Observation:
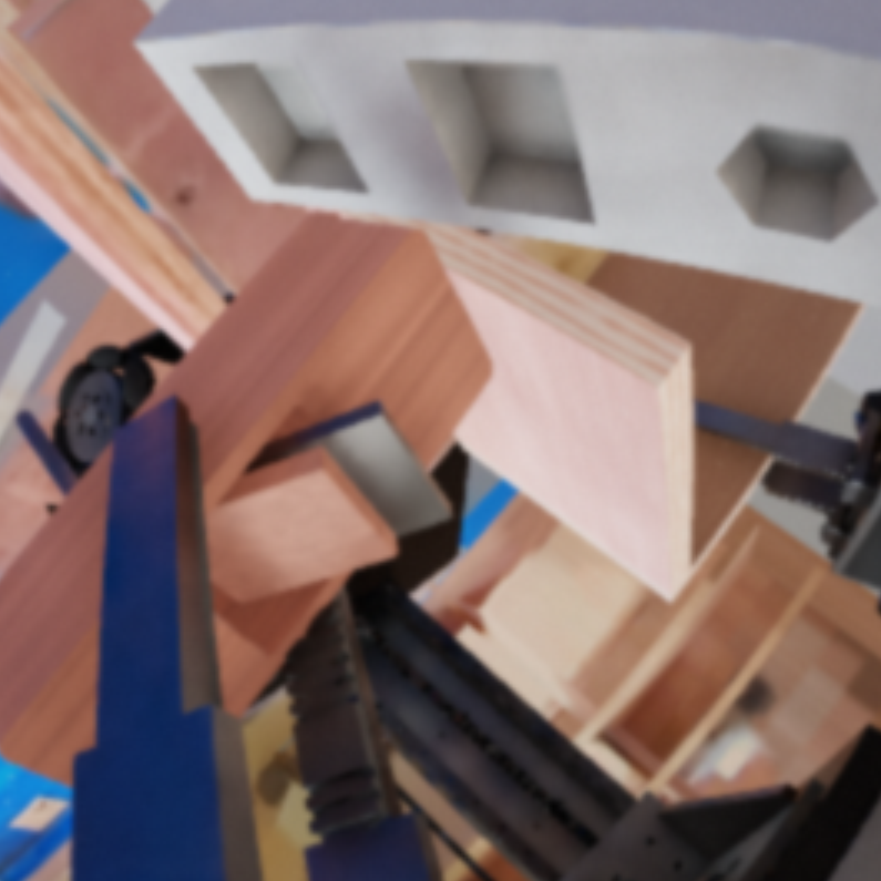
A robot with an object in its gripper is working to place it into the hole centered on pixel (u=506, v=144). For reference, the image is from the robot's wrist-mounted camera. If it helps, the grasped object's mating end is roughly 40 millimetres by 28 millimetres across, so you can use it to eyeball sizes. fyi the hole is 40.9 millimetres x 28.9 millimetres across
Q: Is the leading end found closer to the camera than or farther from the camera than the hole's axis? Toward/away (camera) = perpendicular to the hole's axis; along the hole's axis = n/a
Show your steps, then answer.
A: Leading end at (406, 289), hole at (506, 144)
Gap along the axis ≈ 25.8 mm
Pushed straight in, it lands at (454, 191)
Its miss has a component of 64.1 px farther from the camera
Scale that way ≈ 2.92 px/mm
Offset = 64.1 / 2.92 = 22.0 mm
=> farther
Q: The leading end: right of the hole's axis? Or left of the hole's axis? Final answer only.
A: left
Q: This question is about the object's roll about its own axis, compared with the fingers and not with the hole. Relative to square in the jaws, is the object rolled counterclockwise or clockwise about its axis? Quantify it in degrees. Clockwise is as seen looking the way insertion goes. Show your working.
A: Across its leading end, its midline runs from (361, 213) to (443, 355)
Square in the fingers, that would run from (359, 213) to (446, 355)
So it's rolled about 2° clockwise
=> 2 degrees clockwise
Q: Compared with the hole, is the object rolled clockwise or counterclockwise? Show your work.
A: Across its leading end, its midline runs from (361, 213) to (443, 355)
Matched to the hole, that would run from (376, 216) to (431, 350)
So it's rolled about 10° counterclockwise
=> counterclockwise
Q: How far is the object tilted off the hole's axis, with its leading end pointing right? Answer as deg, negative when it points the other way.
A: 10
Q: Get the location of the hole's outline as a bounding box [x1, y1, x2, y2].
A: [402, 59, 596, 225]
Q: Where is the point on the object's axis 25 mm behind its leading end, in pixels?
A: (331, 385)
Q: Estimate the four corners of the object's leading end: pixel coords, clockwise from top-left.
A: (311, 207), (419, 220), (496, 370), (396, 341)
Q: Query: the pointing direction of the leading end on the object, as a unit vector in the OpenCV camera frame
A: [0.60, -0.75, 0.27]
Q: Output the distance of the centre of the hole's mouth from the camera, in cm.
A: 14.8 cm
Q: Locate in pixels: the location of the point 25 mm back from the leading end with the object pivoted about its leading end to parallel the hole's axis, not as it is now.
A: (351, 399)
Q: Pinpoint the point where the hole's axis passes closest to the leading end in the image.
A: (456, 252)
